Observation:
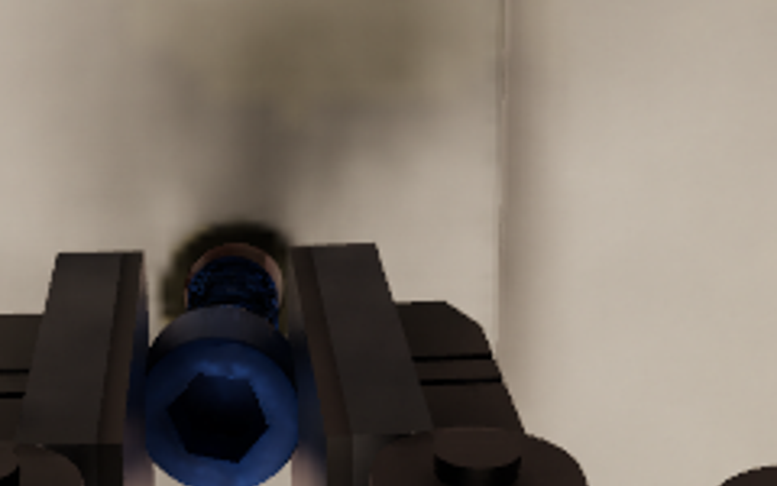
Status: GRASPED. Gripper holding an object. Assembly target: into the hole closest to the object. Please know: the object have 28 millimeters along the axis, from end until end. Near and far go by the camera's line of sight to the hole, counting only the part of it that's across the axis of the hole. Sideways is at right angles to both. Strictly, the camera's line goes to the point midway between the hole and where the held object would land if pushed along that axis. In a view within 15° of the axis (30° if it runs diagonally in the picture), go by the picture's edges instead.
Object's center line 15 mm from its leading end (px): [226, 355]
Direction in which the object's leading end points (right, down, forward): [0.06, -0.27, 0.96]
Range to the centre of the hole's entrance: 17.7 cm
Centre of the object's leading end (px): [233, 296]
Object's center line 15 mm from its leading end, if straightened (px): [260, 362]
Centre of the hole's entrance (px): [235, 293]
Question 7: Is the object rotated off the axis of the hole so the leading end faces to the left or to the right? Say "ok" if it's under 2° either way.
Right
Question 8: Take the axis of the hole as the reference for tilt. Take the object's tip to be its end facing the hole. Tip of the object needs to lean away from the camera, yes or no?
No
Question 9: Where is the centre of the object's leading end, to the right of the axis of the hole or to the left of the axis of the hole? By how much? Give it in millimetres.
Left, 0.3 mm
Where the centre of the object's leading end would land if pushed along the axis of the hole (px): [231, 292]
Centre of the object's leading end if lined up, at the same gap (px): [236, 297]
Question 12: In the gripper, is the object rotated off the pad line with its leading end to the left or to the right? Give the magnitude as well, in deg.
Right, 3°
